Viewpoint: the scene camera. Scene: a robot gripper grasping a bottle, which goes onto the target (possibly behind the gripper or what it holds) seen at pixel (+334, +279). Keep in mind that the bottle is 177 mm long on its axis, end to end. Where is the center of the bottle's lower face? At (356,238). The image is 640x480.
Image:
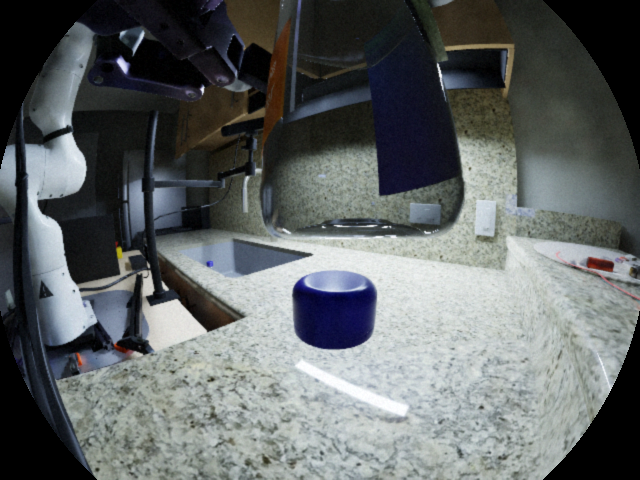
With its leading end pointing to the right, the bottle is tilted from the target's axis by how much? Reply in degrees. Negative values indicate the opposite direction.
1
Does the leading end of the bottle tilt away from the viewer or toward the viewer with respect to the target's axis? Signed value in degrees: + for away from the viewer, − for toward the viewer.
-9
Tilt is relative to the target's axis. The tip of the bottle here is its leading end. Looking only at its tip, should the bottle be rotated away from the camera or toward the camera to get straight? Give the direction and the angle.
Away from the camera, 9°
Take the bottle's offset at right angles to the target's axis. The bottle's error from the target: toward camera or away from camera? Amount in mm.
Toward camera, 2.8 mm.
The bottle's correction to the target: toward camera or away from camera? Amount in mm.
Away from camera, 2.8 mm.
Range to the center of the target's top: 8.0 cm
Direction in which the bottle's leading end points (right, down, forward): [0.01, 1.00, 0.01]
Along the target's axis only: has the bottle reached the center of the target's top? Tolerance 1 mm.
No
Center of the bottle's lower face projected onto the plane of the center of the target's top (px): (354,282)
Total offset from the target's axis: 7.5 mm
